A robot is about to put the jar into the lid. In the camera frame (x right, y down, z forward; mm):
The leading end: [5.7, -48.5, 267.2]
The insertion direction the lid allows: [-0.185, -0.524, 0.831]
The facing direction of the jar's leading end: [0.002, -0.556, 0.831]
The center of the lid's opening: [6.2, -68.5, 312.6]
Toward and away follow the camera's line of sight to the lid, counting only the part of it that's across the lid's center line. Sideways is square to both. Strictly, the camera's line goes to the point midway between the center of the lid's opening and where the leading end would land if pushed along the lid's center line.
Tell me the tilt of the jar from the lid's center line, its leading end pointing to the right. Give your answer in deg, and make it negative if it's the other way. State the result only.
10.2
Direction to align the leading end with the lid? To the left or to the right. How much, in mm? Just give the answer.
right, 5.0 mm
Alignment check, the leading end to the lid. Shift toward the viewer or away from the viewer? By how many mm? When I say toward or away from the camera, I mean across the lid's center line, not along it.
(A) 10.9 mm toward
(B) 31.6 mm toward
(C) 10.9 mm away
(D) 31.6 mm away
C
